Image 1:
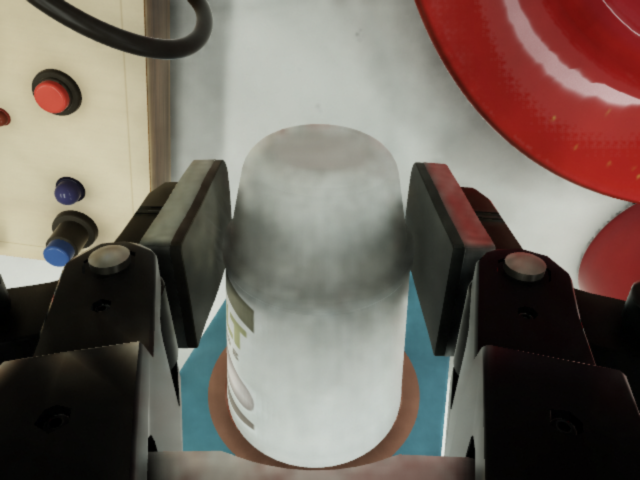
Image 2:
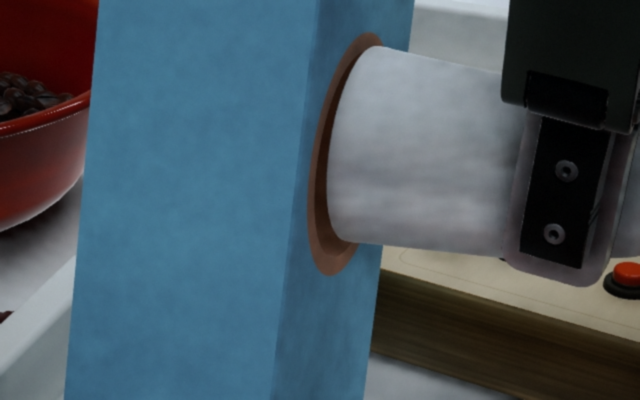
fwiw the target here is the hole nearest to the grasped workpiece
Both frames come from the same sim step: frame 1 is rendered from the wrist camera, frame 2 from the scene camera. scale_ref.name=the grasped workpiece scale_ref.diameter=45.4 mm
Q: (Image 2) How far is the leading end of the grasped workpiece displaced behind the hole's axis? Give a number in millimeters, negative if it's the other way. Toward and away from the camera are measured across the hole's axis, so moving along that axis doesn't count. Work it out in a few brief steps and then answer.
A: Image 2: leading end at (360, 143), hole at (351, 154)
Image 1: leading end at (314, 386), hole at (314, 381)
Let g be the gap along the axis, d the offset away from image 2's camera, and s the offset downward in image 2
s ≈ -2.9 mm
In image 2 it looks 1.6 mm out along the axis: 0.96 g + 0.29 d = 1.6
In image 1 it looks 0.1 mm across the axis (right is positive): -0.9 d + 0.43 s = 0.1
Solving: g = 2.1 mm, d = -1.5 mm
So: -1.5
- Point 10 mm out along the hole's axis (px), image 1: (314, 357)
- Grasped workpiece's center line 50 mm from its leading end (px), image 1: (318, 234)
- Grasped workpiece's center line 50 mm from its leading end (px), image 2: (574, 179)
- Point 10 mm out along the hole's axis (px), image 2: (392, 162)
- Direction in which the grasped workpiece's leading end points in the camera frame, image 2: [-0.93, -0.17, 0.32]
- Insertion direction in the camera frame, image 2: [-0.93, -0.18, 0.31]
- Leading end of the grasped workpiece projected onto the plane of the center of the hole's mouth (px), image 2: (351, 142)
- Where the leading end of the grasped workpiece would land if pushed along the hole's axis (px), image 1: (314, 391)
